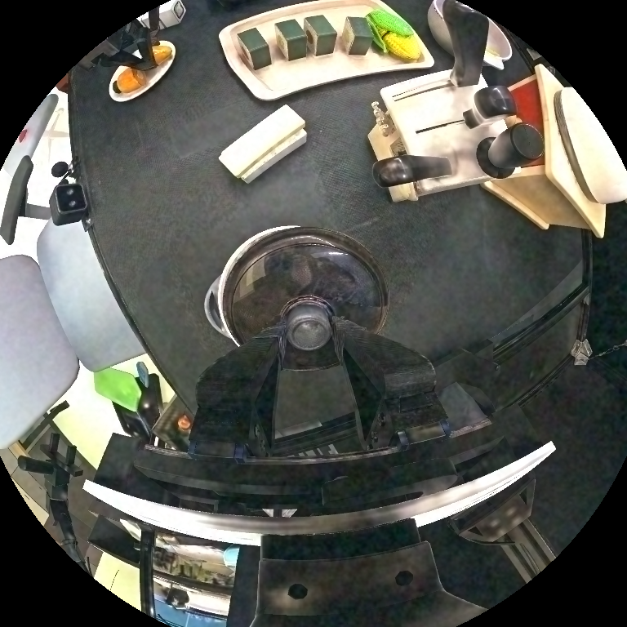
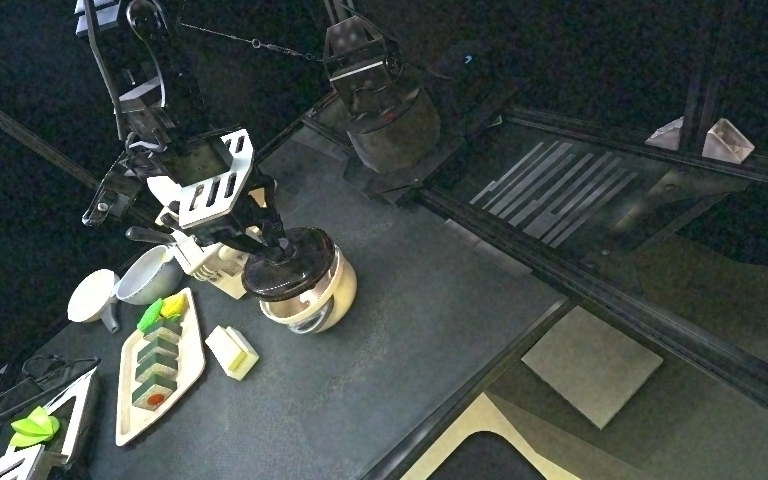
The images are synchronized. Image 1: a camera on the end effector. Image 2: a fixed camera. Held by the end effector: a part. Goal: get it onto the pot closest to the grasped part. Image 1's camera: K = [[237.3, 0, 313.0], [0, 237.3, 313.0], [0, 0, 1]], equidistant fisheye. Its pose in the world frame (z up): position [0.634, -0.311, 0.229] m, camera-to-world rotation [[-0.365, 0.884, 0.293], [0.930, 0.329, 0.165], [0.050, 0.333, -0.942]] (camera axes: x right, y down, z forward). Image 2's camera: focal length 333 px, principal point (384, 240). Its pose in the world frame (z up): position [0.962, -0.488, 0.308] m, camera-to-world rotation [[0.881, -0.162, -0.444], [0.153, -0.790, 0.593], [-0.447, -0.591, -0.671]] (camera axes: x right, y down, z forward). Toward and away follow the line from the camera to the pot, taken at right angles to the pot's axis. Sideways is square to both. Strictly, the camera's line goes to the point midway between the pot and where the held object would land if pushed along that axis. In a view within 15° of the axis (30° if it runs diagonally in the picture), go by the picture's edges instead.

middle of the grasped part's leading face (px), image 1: (306, 308)
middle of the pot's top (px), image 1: (291, 304)
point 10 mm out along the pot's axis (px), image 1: (291, 308)
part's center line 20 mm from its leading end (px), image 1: (308, 325)
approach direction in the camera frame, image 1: [-0.05, -0.33, 0.94]
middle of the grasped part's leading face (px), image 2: (289, 262)
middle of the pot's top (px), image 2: (298, 275)
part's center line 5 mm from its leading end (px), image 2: (287, 259)
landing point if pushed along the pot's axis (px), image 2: (297, 268)
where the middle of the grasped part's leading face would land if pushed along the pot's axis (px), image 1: (306, 302)

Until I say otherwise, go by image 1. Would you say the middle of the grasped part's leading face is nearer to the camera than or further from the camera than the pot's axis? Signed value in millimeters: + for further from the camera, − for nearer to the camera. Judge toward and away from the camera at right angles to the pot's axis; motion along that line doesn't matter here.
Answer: -2

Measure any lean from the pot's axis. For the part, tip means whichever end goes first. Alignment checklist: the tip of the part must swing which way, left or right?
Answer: right

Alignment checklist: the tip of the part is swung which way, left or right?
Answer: left

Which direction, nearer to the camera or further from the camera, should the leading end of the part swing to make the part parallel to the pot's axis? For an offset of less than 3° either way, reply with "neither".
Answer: further

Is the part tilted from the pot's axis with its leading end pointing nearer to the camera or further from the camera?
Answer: nearer
